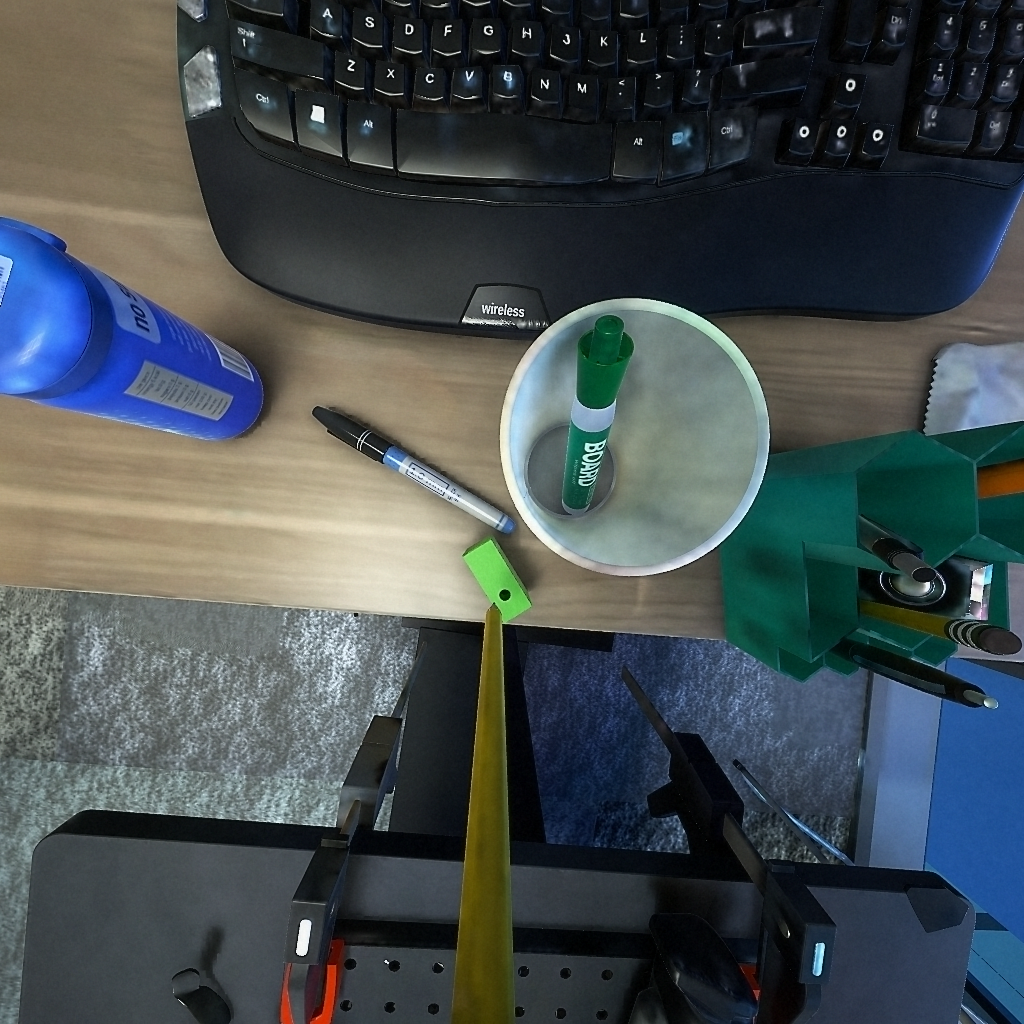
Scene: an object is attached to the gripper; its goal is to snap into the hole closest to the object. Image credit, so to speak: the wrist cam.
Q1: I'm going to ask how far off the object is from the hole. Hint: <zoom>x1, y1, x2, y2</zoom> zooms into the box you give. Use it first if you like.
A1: <zoom>450, 550, 550, 650</zoom>
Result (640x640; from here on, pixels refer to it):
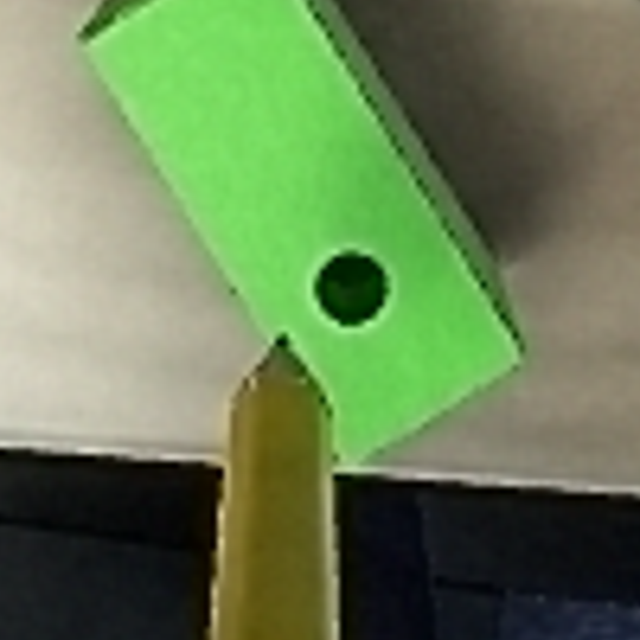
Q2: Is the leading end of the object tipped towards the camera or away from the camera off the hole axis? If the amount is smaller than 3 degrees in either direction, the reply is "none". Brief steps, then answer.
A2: Leading end at (282, 337)
30 mm back along its center line: (278, 500)
If it were straight, that would be at (277, 470)
The difference has a component of 30.1 px away from the camera
At about 15.1 px/mm, that's 30.1 / 15.1 = 2.0 mm
Its rear end leans asin(2.0 / 30) = 4° that way, so its leading end points towards the camera
Final answer: Towards
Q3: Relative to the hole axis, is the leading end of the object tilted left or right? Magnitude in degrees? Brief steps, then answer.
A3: Leading end at (282, 337)
30 mm back along its center line: (278, 500)
If it were straight, that would be at (277, 470)
The difference has a component of 0.4 px right
At about 15.27 px/mm, that's 0.4 / 15.27 = 0.0 mm
Its rear end leans asin(0.0 / 30) = 0° that way
Final answer: 0 degrees
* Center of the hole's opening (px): (351, 288)
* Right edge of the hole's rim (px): (388, 287)
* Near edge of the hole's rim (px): (351, 251)
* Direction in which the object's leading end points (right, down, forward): [-0.04, -0.09, 0.99]
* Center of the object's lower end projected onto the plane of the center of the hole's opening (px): (284, 289)
